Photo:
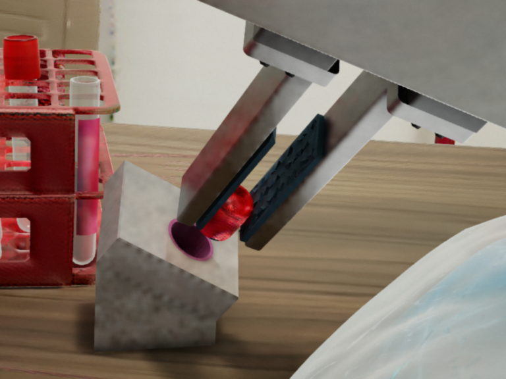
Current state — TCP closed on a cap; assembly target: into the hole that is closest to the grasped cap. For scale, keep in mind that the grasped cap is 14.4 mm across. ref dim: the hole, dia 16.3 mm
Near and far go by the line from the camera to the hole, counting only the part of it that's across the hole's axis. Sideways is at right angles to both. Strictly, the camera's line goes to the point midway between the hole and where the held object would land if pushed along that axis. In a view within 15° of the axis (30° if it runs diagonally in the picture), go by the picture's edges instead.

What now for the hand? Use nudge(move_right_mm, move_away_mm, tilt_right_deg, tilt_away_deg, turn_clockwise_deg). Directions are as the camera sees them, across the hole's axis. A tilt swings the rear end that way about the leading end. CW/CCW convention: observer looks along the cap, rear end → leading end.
nudge(-2.1, 3.5, 0, 18, 0)
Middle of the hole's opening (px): (190, 239)
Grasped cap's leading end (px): (214, 222)
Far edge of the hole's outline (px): (199, 229)
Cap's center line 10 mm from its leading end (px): (227, 208)
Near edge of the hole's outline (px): (181, 249)
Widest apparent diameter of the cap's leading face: 43 px
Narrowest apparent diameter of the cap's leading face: 33 px
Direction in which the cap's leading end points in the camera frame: [-0.45, 0.48, 0.75]
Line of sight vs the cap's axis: 39 degrees
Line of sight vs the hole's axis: 56 degrees
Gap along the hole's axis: 14 mm
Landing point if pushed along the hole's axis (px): (191, 247)
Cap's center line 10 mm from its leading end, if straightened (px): (231, 204)
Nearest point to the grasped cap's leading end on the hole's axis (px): (213, 214)
